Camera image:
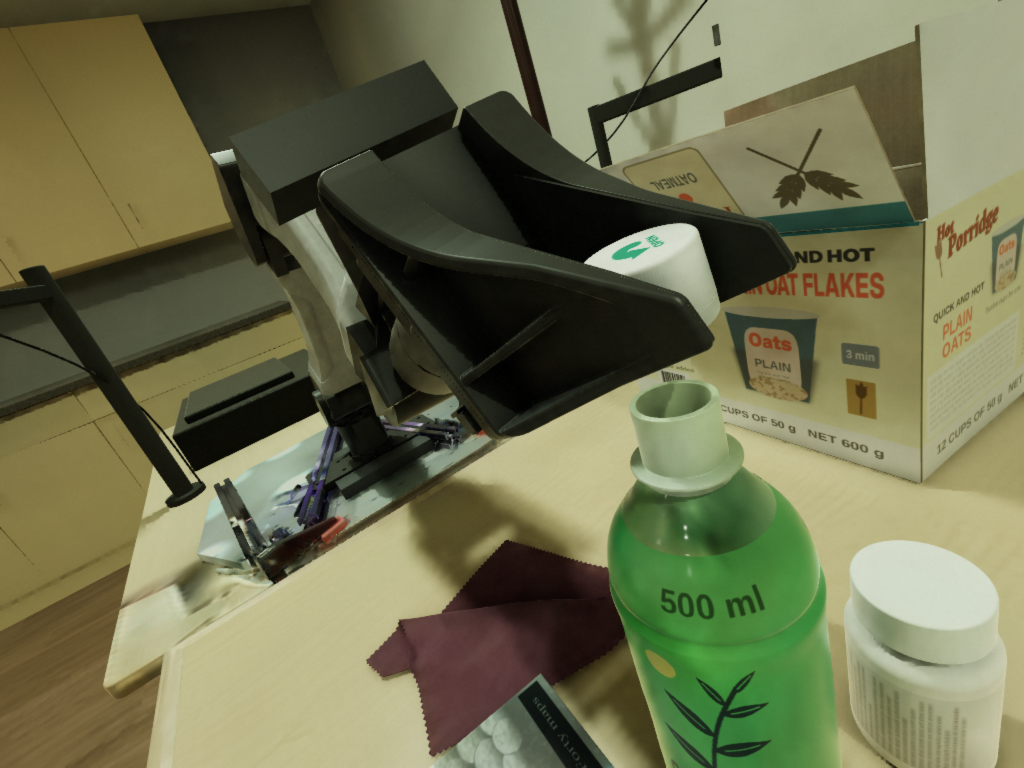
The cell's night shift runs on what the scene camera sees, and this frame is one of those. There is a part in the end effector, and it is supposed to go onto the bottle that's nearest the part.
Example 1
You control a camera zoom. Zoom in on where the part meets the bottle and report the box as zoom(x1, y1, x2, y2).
zoom(540, 250, 820, 530)
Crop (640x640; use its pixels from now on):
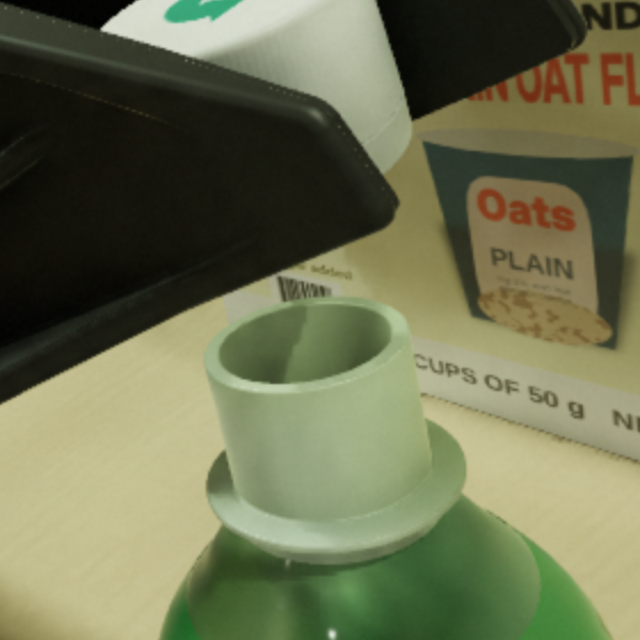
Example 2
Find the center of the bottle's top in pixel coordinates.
[302, 340]
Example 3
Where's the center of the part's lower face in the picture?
[268, 164]
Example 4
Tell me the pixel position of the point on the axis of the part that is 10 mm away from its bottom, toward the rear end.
[243, 86]
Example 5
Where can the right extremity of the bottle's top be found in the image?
[409, 321]
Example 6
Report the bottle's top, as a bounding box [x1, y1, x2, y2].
[203, 294, 409, 391]
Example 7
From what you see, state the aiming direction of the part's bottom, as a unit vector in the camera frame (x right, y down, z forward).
[0.41, 0.80, 0.43]
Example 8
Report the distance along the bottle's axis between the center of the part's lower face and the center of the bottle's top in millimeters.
25 mm
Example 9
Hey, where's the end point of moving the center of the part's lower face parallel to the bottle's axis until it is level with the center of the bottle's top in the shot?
[308, 356]
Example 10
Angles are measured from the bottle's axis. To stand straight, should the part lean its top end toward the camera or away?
away
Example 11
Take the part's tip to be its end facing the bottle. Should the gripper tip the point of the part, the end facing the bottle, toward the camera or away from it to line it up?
Toward the camera
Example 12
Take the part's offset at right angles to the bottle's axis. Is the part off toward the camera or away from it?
toward
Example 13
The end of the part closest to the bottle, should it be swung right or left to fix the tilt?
It should be swung left.
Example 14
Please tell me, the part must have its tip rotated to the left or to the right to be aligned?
To the left.
